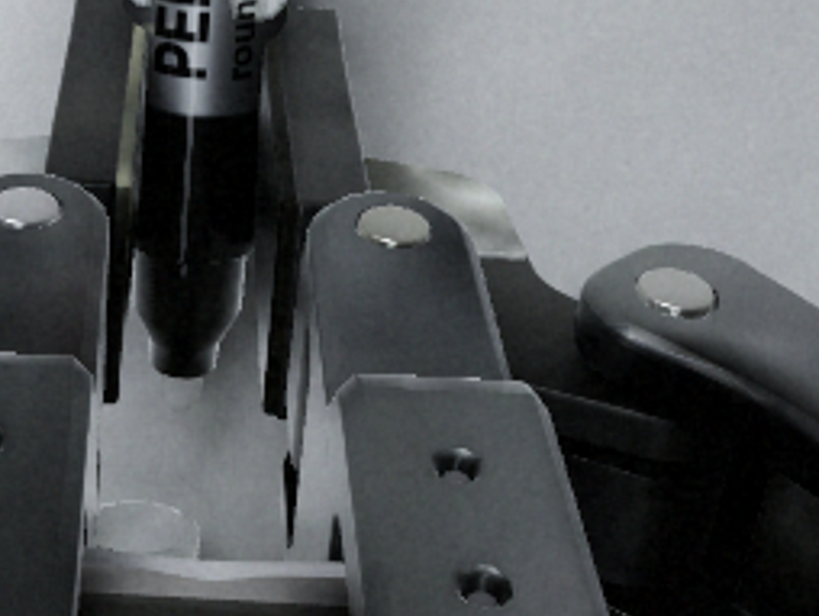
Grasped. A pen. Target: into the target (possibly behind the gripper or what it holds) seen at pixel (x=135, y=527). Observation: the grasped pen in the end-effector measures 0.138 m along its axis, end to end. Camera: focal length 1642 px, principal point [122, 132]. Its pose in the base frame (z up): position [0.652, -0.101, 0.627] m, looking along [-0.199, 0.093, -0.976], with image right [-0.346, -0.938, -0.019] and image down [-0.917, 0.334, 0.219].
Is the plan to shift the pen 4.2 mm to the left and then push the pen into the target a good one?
No. Tilt the pen's rear end 11° away from the viewer, pivoting on its leading end. Then make that move, and slide it straight in.
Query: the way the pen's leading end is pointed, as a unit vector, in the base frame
[-0.91, 0.38, -0.19]
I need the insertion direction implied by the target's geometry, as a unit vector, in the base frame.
[-0.93, 0.37, 0.00]
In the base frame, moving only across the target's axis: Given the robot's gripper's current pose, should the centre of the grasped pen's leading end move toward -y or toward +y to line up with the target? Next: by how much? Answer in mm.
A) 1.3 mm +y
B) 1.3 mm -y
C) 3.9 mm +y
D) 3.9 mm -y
C
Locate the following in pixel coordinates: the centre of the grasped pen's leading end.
[179, 411]
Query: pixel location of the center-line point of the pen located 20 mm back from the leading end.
[190, 239]
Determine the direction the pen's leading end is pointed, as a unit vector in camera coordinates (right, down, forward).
[-0.04, 0.92, 0.40]
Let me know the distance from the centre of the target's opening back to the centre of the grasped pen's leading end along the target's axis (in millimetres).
13.2
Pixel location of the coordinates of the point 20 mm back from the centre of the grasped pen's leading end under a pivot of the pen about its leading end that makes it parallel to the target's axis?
[185, 225]
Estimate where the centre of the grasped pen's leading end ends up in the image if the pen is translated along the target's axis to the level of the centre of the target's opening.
[175, 529]
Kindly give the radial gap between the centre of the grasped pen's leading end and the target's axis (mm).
4.2
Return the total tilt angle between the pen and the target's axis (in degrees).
11
